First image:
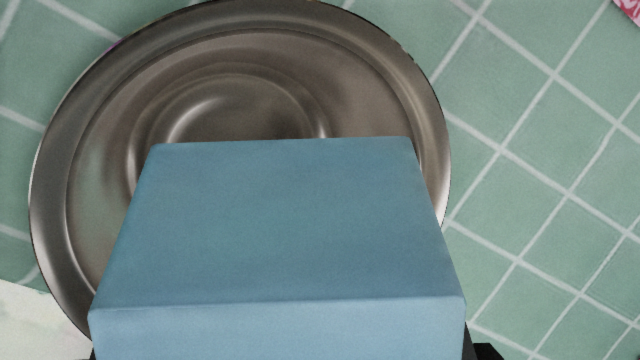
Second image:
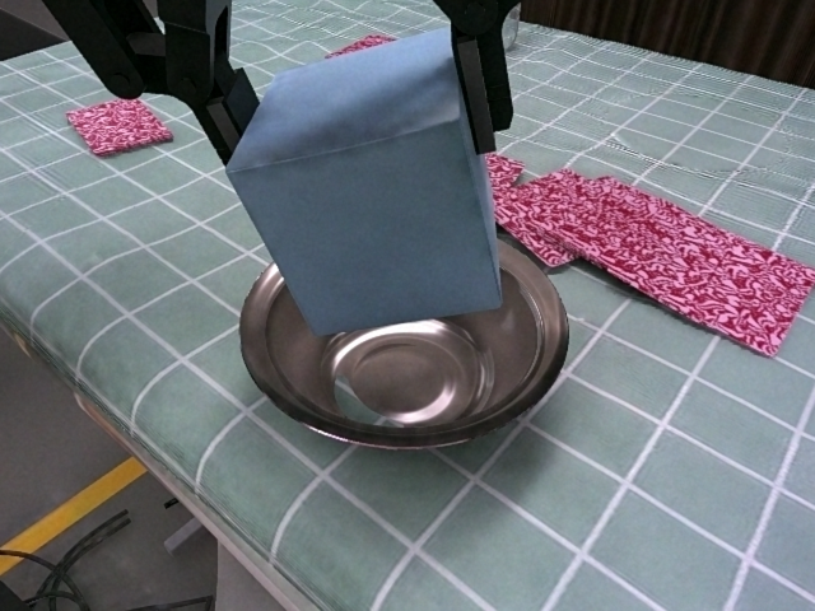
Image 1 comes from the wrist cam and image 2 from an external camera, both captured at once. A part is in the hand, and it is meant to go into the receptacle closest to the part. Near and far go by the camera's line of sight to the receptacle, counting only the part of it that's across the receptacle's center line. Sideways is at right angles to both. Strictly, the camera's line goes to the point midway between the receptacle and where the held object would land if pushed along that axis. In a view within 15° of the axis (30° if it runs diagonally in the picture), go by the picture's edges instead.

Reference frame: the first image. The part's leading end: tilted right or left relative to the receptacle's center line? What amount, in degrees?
15 degrees right
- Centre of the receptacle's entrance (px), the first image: [258, 212]
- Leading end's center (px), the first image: [285, 251]
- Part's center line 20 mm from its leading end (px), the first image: [285, 294]
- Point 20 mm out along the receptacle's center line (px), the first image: [274, 243]
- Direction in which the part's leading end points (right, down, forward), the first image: [-0.04, -0.47, 0.88]
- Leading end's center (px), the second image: [408, 259]
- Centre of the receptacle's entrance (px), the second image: [403, 310]
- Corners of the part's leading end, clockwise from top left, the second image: [338, 222], [492, 191], [503, 308], [310, 338]
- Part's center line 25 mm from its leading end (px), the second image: [390, 206]
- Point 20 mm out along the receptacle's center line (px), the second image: [404, 272]
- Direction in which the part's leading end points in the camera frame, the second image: [0.26, 0.71, 0.65]
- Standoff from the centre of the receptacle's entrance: 26.1 mm
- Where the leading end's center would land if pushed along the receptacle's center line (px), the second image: [408, 309]
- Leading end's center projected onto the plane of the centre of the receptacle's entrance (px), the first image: [263, 209]

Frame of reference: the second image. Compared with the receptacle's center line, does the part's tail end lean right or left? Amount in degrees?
16 degrees left

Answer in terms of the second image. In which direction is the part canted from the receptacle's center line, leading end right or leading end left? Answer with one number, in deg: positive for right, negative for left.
16
